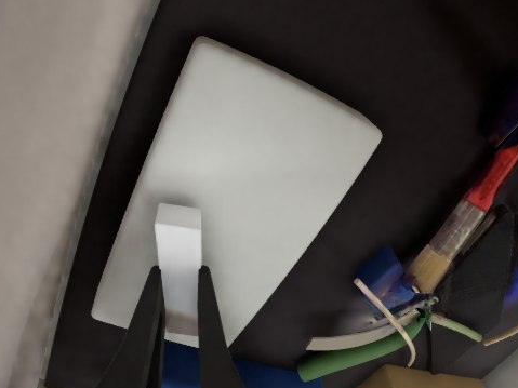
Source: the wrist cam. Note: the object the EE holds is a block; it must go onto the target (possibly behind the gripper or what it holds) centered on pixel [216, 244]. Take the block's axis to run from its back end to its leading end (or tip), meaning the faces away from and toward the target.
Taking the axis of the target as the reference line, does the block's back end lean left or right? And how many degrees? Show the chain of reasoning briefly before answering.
Leading end at [182, 264]
10 mm back along its center line: [181, 282]
If it were straight, that would be at [182, 283]
The difference has a component of 0.4 px left
At about 2.83 px/mm, that's 0.4 / 2.83 = 0.1 mm
Its back end leans asin(0.1 / 10) = 1° that way, so its leading end points right
=> left, 1°
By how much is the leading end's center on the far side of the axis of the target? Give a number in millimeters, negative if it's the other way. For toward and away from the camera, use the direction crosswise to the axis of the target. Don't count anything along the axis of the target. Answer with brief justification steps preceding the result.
Leading end at [182, 264], target at [216, 244]
Gap along the axis ≈ 5.1 mm
Pushed straight on, it lands at [183, 255]
Its miss has a component of 10.7 px farther from the camera
Scale that way ≈ 2.03 px/mm
Offset = 10.7 / 2.03 = 5.3 mm
=> 5.3
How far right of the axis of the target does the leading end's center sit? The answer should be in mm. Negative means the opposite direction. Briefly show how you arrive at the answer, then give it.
Leading end at [182, 264], target at [216, 244]
Gap along the axis ≈ 5.1 mm
Pushed straight on, it lands at [183, 255]
Its miss has a component of 33.0 px left
Scale that way ≈ 2.64 px/mm
Offset = 33.0 / 2.64 = 12.5 mm
=> -12.5
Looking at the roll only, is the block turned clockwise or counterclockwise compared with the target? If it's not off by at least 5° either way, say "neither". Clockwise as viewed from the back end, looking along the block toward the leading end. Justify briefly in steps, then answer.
Across its leading end, its midline runs from [164, 264] to [201, 264]
Matched to the target, that would run from [165, 258] to [200, 270]
So it's rolled about 24° counterclockwise
=> counterclockwise
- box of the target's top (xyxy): [90, 42, 386, 355]
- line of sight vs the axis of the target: 39°
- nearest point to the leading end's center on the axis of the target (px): [216, 253]
